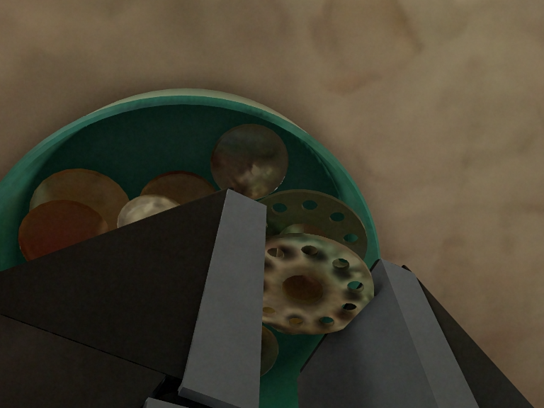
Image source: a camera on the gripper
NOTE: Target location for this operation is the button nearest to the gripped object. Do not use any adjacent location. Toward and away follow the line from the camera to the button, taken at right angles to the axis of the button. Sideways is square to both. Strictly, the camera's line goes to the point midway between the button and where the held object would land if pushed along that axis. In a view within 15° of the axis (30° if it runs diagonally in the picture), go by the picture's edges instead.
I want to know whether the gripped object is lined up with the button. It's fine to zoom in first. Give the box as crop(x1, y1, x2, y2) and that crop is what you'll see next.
crop(140, 80, 400, 340)
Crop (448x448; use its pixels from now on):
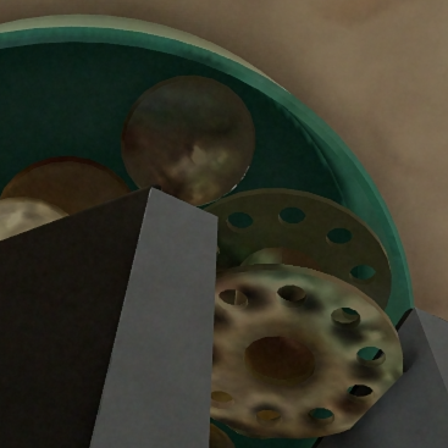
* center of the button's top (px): (189, 145)
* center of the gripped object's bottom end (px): (281, 275)
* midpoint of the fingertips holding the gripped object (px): (246, 385)
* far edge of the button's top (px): (219, 202)
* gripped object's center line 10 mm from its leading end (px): (274, 352)
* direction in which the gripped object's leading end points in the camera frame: [0.11, -0.60, 0.79]
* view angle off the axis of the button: 16°
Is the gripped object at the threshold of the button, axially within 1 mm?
no
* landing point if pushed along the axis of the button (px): (225, 173)
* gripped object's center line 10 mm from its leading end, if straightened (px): (308, 324)
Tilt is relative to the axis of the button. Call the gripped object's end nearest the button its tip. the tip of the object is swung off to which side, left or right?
right
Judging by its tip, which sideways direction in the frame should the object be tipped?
Left
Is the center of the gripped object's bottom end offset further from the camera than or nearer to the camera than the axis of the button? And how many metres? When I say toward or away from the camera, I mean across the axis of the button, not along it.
further, 0.0056 m
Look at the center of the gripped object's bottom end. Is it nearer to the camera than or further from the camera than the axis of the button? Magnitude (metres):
further, 0.0056 m
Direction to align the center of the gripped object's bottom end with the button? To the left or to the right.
left
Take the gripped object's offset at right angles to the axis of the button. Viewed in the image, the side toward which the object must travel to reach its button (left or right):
Left
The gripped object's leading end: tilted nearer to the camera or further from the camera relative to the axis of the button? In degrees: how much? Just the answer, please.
nearer, 9°
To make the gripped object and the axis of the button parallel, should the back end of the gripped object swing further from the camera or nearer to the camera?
nearer
